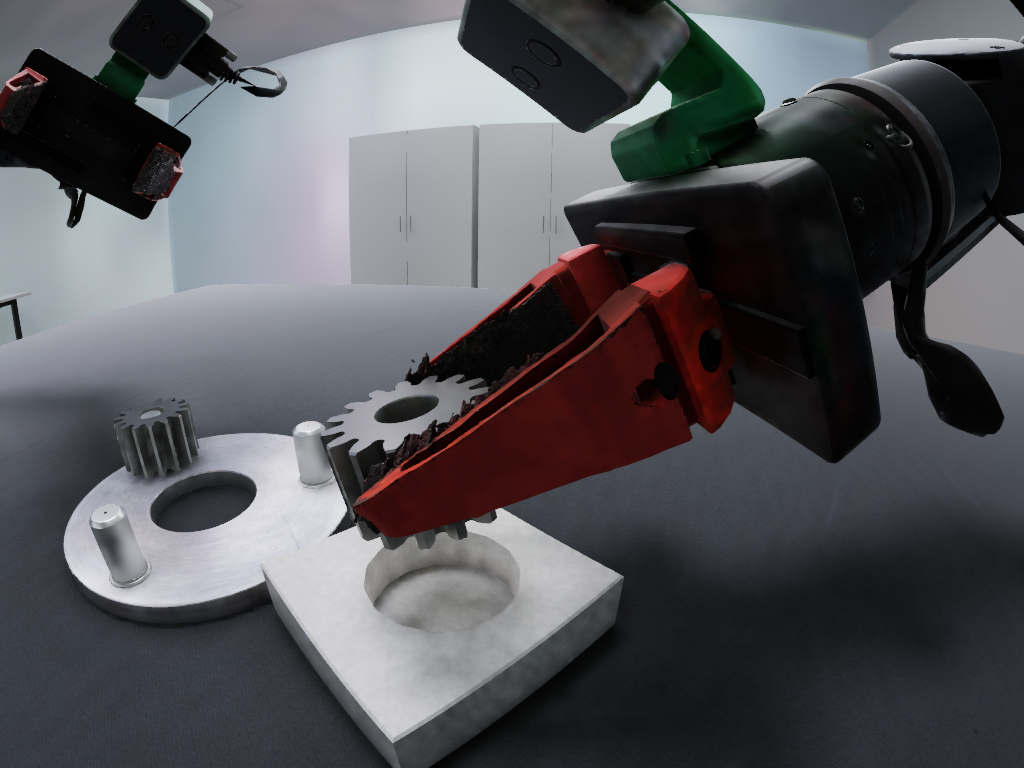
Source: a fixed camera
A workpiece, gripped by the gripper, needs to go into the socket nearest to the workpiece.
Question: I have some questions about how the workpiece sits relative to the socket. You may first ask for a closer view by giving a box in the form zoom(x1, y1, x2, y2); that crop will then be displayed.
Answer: zoom(270, 320, 620, 670)
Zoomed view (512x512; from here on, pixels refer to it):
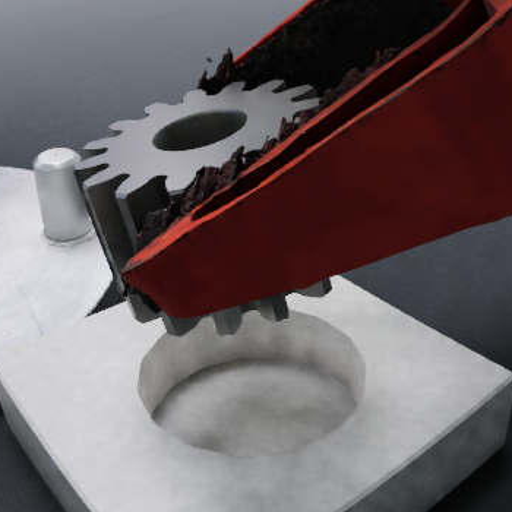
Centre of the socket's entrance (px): (251, 372)
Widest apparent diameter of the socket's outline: 228 px
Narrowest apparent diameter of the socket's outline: 148 px
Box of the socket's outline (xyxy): [138, 306, 365, 454]
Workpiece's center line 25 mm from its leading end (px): (199, 130)
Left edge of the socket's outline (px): (137, 377)
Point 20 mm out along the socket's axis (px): (245, 289)
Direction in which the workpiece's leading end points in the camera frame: [0.18, 0.92, 0.34]
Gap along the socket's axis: 27.9 mm
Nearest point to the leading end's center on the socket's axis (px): (242, 253)
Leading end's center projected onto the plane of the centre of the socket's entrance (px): (247, 380)

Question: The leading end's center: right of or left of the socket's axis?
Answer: Left

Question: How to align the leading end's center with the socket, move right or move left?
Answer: Right

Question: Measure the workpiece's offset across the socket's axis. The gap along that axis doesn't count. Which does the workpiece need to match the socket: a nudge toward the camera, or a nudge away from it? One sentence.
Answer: It needs a nudge away from the camera.

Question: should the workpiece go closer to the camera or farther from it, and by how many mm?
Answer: farther from the camera, 2.4 mm

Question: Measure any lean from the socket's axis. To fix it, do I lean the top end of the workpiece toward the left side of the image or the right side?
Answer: Right side
